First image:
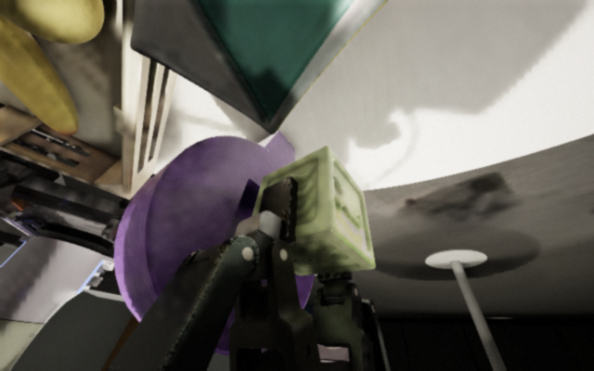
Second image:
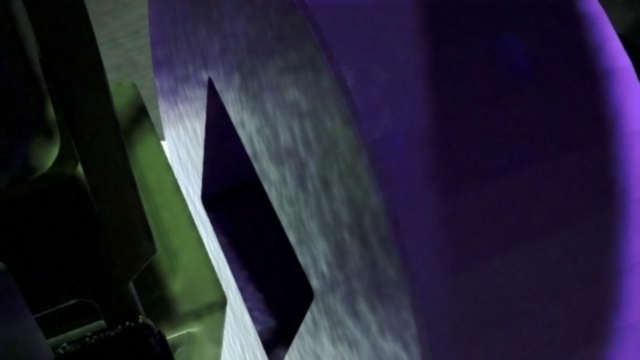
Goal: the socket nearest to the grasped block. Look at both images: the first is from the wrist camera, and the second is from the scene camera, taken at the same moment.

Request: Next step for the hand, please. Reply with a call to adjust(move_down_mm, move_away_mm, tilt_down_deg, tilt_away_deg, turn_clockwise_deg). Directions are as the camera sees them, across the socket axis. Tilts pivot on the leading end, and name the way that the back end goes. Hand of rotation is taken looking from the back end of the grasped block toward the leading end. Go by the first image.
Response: adjust(-3.2, 0.1, 1, 0, 2)
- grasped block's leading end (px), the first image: [280, 225]
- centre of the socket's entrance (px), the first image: [265, 225]
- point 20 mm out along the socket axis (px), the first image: [285, 219]
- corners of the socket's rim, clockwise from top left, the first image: [249, 177], [291, 212], [281, 275], [221, 246]
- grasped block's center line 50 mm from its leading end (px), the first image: [345, 207]
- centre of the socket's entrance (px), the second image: [244, 236]
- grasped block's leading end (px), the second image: [180, 244]
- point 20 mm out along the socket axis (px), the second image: [160, 264]
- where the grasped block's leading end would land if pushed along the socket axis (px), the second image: [242, 224]
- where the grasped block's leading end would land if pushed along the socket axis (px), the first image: [265, 229]
